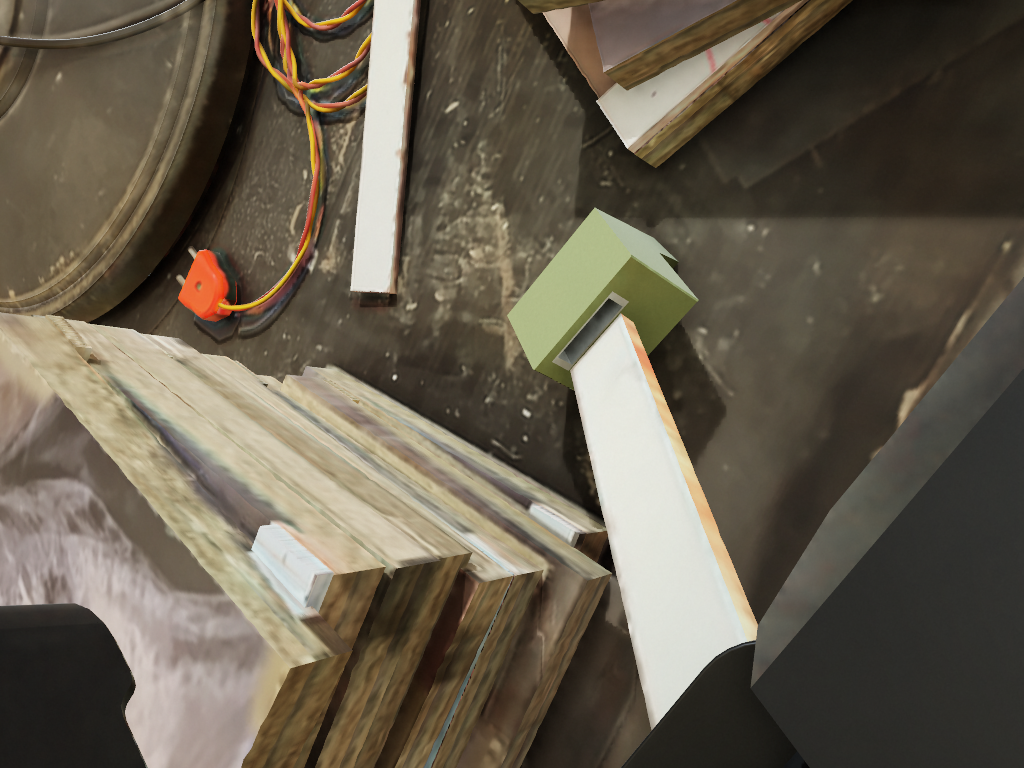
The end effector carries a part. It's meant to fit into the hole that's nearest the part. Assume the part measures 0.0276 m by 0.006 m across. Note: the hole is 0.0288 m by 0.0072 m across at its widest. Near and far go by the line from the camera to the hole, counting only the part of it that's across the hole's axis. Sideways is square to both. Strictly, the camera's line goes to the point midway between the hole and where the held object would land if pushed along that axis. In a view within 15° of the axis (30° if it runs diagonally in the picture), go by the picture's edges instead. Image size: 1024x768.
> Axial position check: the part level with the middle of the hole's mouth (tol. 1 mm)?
No
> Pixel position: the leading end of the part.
(601, 346)
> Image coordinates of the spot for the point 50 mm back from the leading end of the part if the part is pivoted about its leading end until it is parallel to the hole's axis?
(656, 437)
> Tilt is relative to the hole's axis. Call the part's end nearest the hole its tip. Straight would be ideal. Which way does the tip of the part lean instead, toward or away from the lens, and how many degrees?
Away from the lens, 14°
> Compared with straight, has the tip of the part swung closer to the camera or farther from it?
farther
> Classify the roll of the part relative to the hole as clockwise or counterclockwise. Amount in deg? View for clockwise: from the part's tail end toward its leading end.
0°
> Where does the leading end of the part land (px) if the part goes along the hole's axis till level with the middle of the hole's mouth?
(592, 331)
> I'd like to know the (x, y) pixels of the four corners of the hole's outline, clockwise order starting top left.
(608, 297), (622, 306), (571, 364), (557, 357)
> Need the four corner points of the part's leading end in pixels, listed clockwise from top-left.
(620, 313), (633, 322), (582, 378), (570, 370)
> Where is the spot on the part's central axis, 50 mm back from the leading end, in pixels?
(624, 421)
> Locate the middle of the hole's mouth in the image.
(589, 332)
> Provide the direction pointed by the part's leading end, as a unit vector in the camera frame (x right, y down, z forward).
[-0.05, -0.49, 0.87]
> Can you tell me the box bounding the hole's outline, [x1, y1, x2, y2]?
[557, 297, 622, 364]
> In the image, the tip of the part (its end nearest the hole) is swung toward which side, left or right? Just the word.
right
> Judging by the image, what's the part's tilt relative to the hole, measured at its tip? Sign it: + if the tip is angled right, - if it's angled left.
6°
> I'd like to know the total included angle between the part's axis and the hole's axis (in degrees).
15°
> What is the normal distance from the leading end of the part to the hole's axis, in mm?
1 mm
